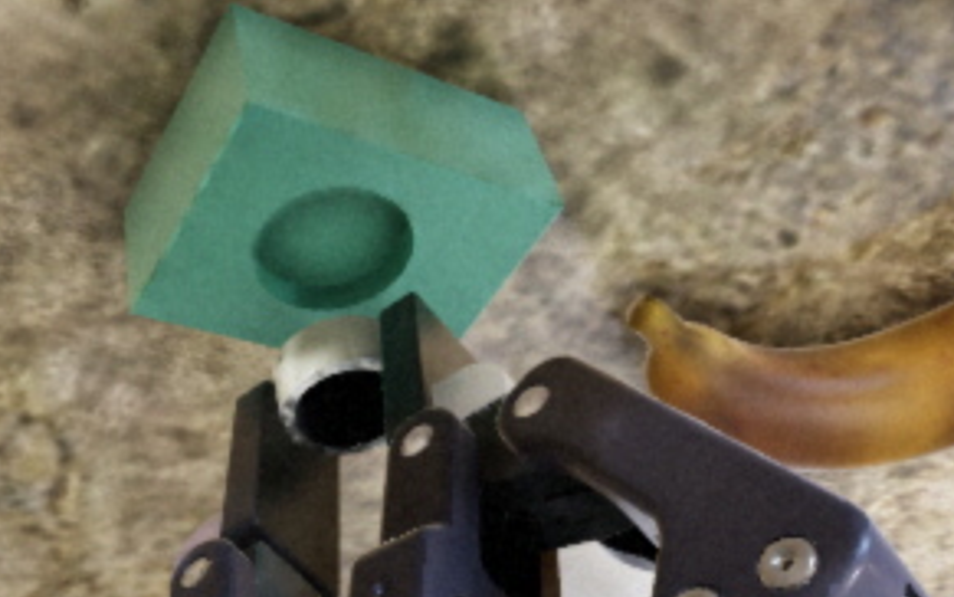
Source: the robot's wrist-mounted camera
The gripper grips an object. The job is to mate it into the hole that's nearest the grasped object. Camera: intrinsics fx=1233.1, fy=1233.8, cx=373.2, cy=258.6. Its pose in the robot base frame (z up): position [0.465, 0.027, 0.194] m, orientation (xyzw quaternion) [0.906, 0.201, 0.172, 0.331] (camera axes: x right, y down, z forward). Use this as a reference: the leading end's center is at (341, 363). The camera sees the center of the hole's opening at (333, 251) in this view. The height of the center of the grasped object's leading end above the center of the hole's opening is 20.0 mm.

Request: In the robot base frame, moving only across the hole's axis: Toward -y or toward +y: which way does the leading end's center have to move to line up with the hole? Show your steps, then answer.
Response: Move to the right ≈ 2.9 mm, along [0.80, 0.60, 0.00]
Move further from the camera ≈ -7.7 mm, along [0.60, -0.80, 0.00]
y: 2.9 × 0.6 + -7.7 × -0.8 = 7.9 mm
Answer: +y

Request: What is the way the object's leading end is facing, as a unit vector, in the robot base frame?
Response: [0.01, -0.01, -1.00]

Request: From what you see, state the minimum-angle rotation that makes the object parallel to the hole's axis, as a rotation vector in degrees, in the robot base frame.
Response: [1, 1, 0]

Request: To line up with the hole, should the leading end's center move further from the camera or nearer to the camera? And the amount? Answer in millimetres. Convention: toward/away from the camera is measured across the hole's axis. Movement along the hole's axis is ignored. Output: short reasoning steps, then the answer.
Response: Leading end at (341, 363), hole at (333, 251)
Gap along the axis ≈ 20.0 mm
Pushed straight in, it lands at (324, 284)
Its miss has a component of 30.5 px further from the camera
Scale that way ≈ 3.93 px/mm
Offset = 30.5 / 3.93 = 7.8 mm
Answer: nearer, 7.8 mm
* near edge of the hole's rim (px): (319, 189)
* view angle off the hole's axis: 43 degrees
